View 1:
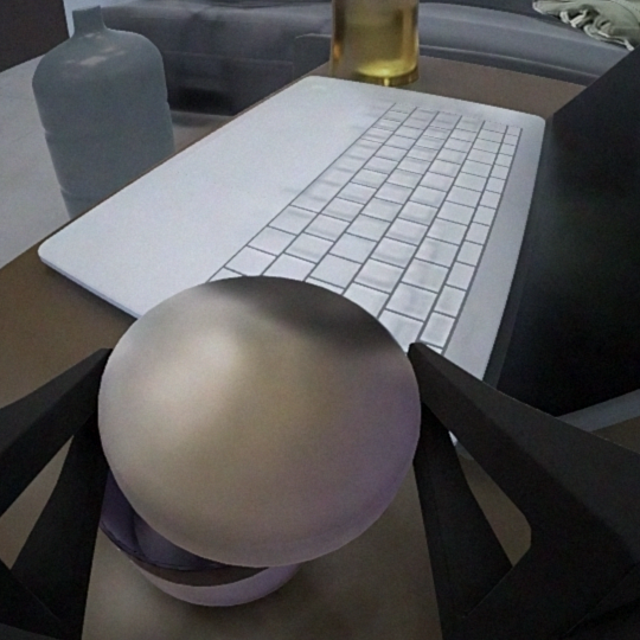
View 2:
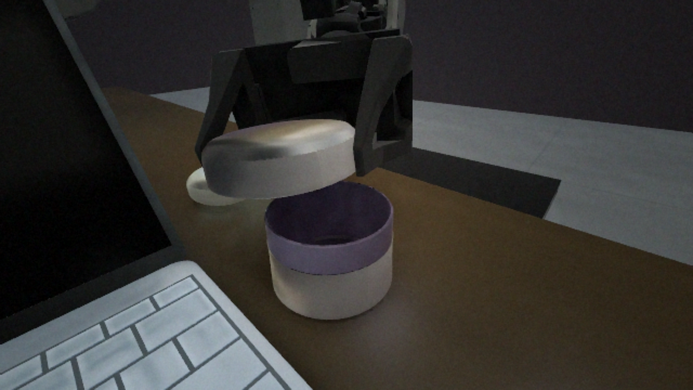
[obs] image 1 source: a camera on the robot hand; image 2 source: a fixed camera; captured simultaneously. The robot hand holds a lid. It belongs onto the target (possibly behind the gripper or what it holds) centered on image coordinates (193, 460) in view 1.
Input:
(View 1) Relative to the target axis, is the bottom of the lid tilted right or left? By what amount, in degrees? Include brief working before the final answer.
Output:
Bottom at (259, 421)
10 mm back along its center line: (259, 400)
If it were straight, that would be at (255, 398)
The difference has a component of 3.0 px right
At about 4.59 px/mm, that's 3.0 / 4.59 = 0.7 mm
Its rear end leans asin(0.7 / 10) = 4° that way, so its bottom points left
Answer: 4° left

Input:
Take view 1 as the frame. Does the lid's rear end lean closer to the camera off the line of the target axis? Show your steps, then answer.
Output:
If it were straight, the lid would be seen about 32° from end-on
It's seen about 28° from end-on
Its rear end leans 32 - 28 = 4° closer to the camera, so its bottom points farther from the camera
Answer: yes

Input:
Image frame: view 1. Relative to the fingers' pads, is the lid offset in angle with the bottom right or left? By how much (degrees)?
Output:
0°
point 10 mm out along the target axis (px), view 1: (186, 442)
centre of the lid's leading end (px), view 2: (287, 170)
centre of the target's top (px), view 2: (329, 207)
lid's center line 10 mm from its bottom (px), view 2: (284, 149)
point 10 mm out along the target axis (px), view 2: (328, 189)
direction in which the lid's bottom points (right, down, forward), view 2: [0.09, 0.91, 0.40]
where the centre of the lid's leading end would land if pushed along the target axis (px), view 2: (292, 205)
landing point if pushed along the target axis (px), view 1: (265, 458)
